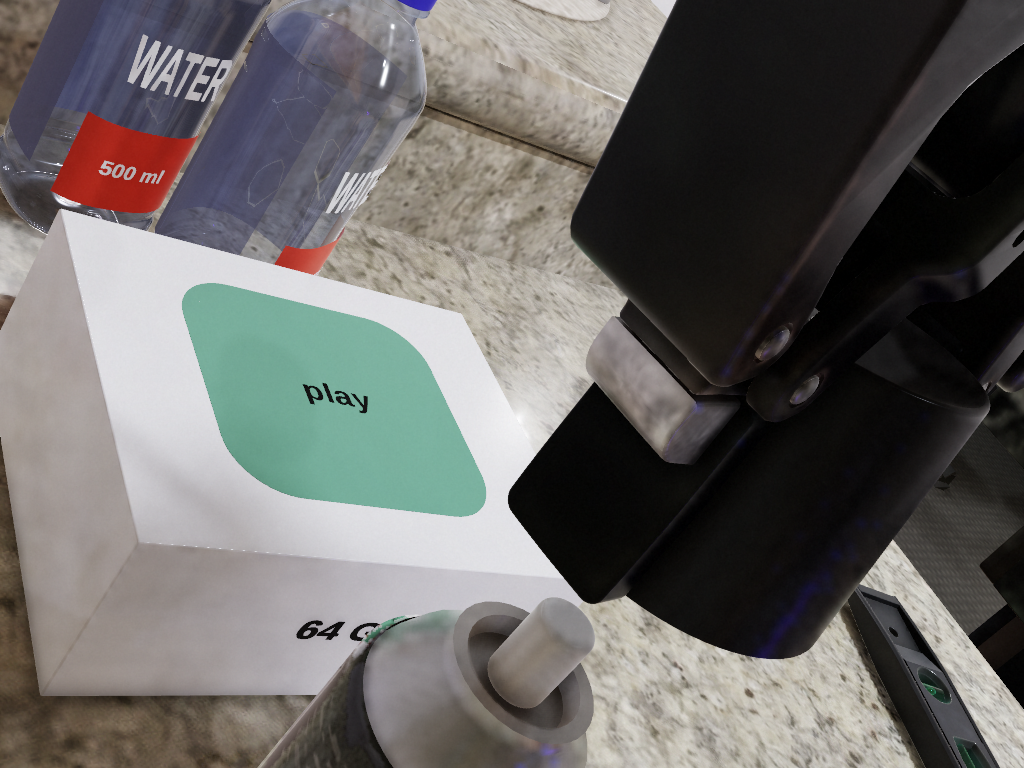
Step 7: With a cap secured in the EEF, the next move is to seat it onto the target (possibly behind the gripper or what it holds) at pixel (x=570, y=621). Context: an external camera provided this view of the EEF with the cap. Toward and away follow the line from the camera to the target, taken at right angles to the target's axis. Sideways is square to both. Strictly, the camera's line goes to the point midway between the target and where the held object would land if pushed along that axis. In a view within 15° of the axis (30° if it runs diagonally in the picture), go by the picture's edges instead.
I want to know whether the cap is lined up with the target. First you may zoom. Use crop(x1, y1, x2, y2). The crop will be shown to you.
crop(460, 310, 910, 760)
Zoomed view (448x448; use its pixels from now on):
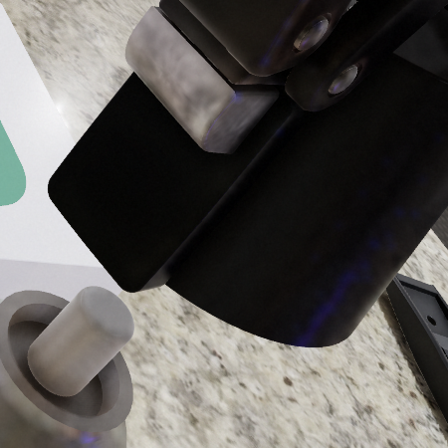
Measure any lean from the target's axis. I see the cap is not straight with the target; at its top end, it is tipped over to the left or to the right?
It is tipped to the left.
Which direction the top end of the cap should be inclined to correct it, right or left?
It should be inclined to the right.
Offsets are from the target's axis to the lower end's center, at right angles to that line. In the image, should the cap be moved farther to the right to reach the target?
No
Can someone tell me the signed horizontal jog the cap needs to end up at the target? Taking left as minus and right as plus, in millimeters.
-4.6 mm
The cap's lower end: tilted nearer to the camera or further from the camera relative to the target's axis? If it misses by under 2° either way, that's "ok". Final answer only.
Nearer
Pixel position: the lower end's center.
(220, 234)
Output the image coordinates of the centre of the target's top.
(109, 310)
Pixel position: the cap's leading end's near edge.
(168, 288)
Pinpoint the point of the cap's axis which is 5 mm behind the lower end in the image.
(235, 211)
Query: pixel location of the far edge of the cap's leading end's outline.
(260, 191)
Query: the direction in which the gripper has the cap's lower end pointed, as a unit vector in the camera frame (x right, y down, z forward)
[-0.45, 0.81, 0.38]
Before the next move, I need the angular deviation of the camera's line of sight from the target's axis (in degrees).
56°
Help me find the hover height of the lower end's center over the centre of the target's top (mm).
24.4 mm
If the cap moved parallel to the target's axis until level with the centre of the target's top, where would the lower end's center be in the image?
(133, 323)
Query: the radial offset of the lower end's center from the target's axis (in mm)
5.1 mm
